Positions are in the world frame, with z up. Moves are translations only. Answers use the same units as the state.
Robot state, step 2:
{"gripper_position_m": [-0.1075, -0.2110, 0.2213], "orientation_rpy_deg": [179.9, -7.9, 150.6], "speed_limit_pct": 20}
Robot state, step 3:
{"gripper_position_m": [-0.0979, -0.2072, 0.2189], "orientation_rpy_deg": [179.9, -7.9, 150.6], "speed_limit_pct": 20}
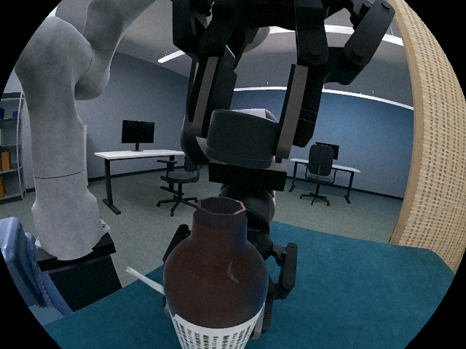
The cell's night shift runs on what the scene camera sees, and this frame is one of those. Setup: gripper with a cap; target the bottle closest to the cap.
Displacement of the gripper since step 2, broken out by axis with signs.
[0.0096, 0.0038, -0.0024]
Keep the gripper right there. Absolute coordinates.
[-0.0979, -0.2072, 0.2189]
